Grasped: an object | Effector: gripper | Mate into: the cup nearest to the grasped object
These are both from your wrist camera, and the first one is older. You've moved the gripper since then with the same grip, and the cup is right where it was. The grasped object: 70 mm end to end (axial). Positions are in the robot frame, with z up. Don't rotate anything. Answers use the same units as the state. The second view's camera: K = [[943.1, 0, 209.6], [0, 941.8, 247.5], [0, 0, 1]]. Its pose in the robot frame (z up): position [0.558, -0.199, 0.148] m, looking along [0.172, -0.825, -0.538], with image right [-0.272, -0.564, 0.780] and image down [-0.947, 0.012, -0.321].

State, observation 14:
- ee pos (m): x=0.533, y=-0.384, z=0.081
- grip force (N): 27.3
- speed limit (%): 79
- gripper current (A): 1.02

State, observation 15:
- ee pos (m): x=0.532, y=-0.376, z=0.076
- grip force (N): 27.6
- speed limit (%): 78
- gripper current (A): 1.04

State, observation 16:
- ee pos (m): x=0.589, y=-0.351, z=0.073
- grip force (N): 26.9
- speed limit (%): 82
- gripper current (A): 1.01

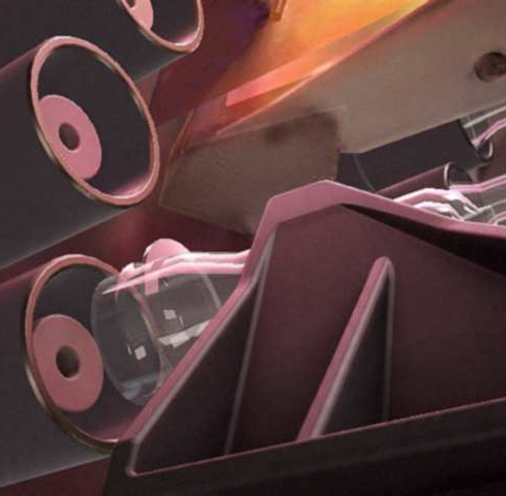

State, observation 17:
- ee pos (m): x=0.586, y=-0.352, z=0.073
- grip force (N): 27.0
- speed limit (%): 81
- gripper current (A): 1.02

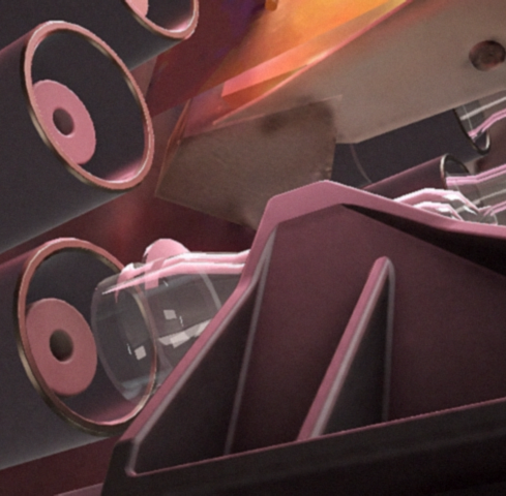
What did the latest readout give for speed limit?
81%
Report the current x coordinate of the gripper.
0.586 m
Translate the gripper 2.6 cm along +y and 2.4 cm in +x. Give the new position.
x=0.610, y=-0.326, z=0.073
